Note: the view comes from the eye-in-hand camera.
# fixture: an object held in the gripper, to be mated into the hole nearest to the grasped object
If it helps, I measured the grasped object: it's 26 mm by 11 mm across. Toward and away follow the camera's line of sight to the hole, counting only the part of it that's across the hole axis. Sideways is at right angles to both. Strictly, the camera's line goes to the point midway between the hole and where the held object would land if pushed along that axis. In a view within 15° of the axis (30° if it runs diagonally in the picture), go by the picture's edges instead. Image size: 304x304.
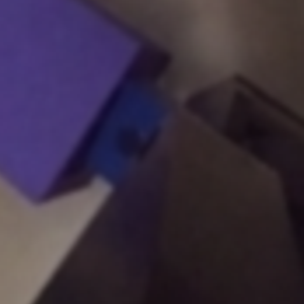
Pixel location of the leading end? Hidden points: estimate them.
(118, 119)
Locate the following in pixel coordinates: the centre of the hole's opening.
(104, 126)
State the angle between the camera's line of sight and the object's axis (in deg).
63
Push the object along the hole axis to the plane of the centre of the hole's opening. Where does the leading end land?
(112, 114)
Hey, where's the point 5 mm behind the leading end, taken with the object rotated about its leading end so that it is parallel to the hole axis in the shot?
(132, 130)
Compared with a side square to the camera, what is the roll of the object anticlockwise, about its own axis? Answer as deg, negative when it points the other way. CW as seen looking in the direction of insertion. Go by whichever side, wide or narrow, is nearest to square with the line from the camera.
26
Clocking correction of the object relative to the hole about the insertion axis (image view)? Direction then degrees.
CW 14 deg
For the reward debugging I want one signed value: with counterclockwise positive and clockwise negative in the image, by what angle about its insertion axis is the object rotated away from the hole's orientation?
14°
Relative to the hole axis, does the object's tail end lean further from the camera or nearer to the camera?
nearer
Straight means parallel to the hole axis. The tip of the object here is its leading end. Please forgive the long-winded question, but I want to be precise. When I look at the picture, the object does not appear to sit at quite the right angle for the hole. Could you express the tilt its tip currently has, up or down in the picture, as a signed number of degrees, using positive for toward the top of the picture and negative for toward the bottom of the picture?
+4°
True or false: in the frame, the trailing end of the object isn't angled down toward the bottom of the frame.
False
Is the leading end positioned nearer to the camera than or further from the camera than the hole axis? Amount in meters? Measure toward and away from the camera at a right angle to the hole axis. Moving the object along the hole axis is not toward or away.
Hard to tell from this view: probably between 0.0110 m nearer and 0.0060 m further. I'd look again from closer, or from another side.
